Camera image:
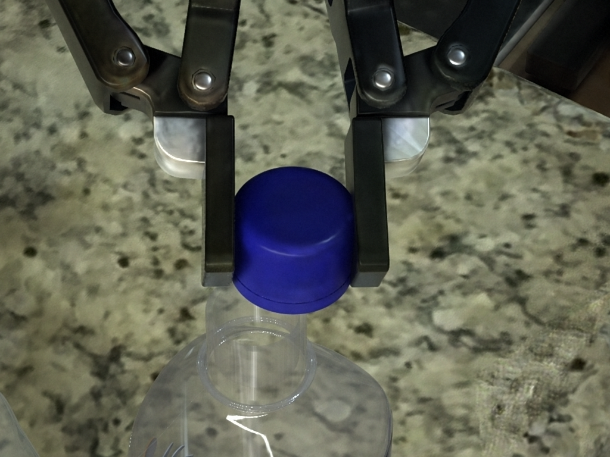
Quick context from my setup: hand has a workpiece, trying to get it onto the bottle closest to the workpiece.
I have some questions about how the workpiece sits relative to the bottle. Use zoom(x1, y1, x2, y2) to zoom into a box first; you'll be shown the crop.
zoom(180, 120, 440, 380)
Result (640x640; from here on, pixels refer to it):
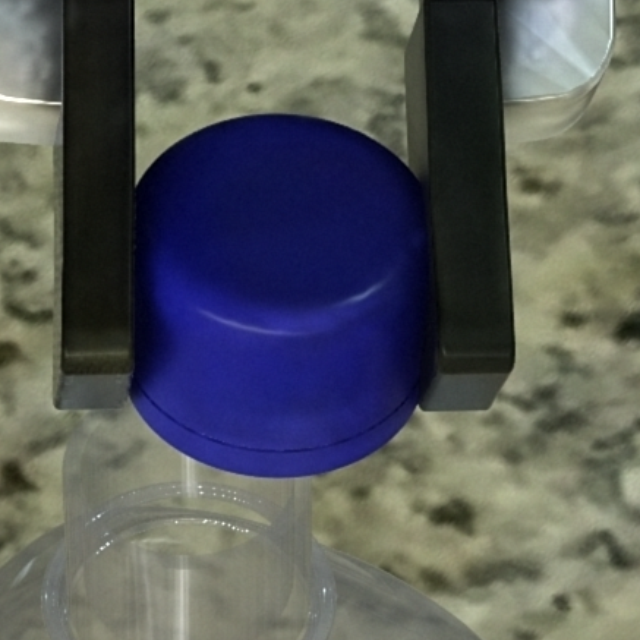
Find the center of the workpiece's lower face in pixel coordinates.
x=273, y=365
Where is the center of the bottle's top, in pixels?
x=187, y=470
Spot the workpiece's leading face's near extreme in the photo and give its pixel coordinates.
x=272, y=480
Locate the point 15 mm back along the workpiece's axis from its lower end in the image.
x=279, y=261
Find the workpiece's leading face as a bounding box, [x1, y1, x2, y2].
[122, 255, 424, 479]
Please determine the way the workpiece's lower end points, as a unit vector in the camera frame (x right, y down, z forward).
[-0.04, 0.68, 0.73]
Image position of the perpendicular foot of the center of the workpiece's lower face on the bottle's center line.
x=188, y=364
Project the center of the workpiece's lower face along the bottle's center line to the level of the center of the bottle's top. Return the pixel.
x=271, y=471
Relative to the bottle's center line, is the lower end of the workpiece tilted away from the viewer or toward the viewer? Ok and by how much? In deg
2° toward
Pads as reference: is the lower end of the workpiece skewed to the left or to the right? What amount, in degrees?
0°
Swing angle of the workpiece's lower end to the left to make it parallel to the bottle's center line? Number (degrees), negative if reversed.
-1
